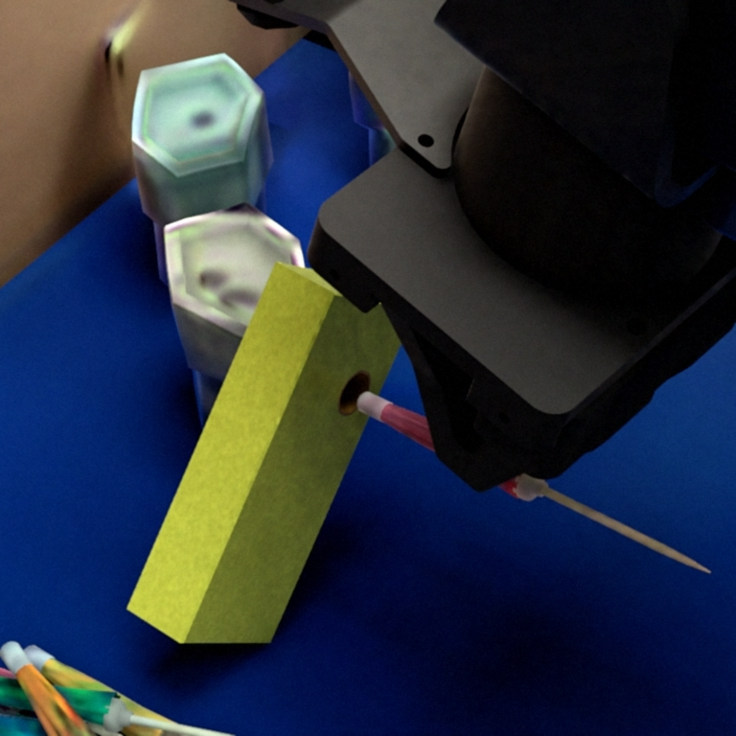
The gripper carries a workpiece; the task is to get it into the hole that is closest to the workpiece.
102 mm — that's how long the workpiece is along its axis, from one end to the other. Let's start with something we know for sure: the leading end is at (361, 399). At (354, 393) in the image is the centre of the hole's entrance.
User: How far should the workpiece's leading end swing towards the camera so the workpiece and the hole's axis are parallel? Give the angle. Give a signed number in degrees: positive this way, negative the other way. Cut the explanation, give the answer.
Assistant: 4
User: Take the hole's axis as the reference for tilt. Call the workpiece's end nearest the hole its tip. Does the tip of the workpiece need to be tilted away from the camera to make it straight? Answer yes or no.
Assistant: no
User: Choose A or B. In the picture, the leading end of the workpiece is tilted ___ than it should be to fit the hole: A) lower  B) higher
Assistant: A
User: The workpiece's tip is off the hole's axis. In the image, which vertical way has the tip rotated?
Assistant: Down
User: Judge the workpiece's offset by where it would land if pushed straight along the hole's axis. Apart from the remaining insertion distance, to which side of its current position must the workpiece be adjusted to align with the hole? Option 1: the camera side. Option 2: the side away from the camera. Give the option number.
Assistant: 1
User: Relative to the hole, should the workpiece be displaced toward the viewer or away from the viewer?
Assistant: Toward the viewer
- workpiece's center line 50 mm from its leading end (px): (524, 481)
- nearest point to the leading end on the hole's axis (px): (359, 395)
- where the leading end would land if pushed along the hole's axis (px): (356, 397)
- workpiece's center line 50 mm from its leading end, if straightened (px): (526, 491)
